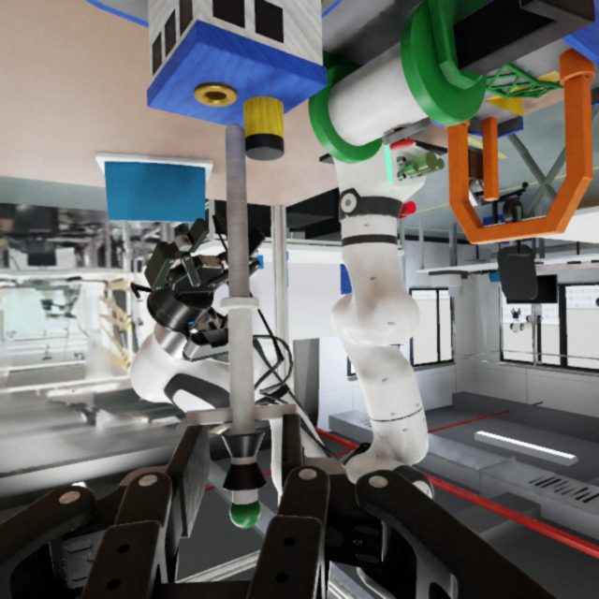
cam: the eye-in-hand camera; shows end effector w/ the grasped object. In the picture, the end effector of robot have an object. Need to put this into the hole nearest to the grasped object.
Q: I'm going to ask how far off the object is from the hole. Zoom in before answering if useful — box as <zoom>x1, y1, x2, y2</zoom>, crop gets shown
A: <zoom>160, 60, 290, 190</zoom>
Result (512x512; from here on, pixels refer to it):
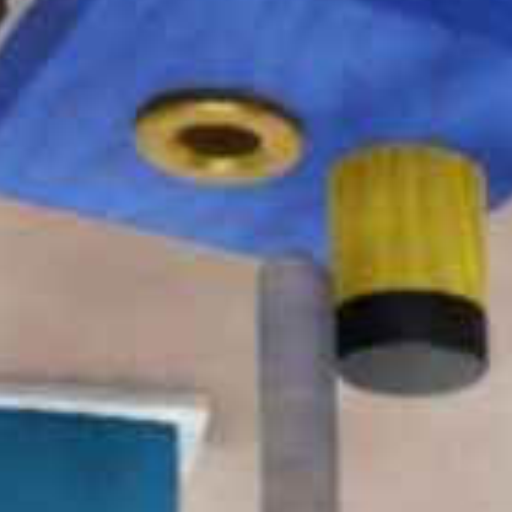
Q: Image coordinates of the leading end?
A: (294, 260)
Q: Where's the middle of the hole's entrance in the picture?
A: (219, 148)
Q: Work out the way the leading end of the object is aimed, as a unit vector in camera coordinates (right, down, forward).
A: [-0.05, -0.98, 0.17]
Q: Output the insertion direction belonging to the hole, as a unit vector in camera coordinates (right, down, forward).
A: [-0.02, -1.00, 0.00]
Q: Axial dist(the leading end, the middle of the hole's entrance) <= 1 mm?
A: no
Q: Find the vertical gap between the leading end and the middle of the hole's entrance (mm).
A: 10 mm
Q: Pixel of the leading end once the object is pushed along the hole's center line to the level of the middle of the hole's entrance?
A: (291, 167)
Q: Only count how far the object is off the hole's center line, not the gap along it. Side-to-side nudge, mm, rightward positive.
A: -7 mm
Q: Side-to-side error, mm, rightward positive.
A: 7 mm
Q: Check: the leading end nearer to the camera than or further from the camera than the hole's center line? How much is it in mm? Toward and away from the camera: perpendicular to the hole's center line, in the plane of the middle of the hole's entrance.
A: further, 3 mm
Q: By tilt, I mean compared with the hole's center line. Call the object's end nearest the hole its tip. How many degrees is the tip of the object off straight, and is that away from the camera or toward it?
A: 10°, away from the camera
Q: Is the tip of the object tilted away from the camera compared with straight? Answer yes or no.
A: yes
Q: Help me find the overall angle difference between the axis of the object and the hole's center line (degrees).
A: 10 degrees
